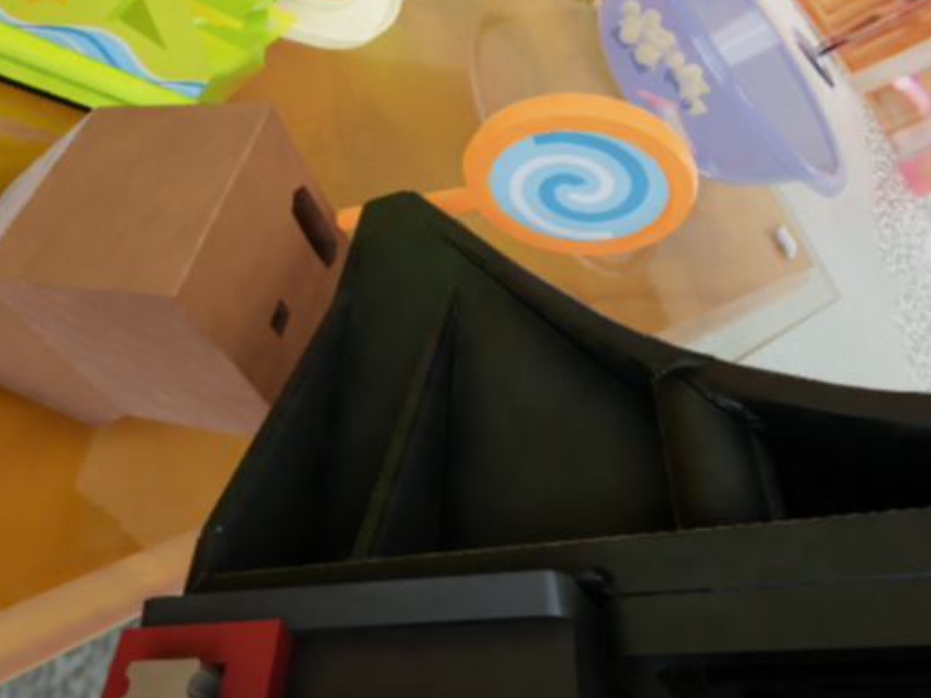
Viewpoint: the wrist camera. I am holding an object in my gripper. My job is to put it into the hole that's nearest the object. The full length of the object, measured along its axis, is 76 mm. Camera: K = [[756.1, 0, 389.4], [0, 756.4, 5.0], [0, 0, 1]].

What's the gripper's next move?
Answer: Tilt the object's tail end 10° toward the bottom of the picture and 7° further from the camera, pivoting on its leading end. Shift the object 1.7 mm toward the bottom of the picture and 5.4 mm nearer to the camera. Then guide it straight in.
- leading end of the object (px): (339, 220)
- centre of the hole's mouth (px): (315, 227)
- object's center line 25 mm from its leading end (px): (439, 203)
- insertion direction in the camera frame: [-0.92, 0.07, 0.40]
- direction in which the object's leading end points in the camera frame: [-0.85, 0.27, 0.44]
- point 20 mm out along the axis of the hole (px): (401, 232)
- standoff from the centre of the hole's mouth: 2.7 mm
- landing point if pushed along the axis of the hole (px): (328, 220)
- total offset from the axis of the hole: 5.6 mm
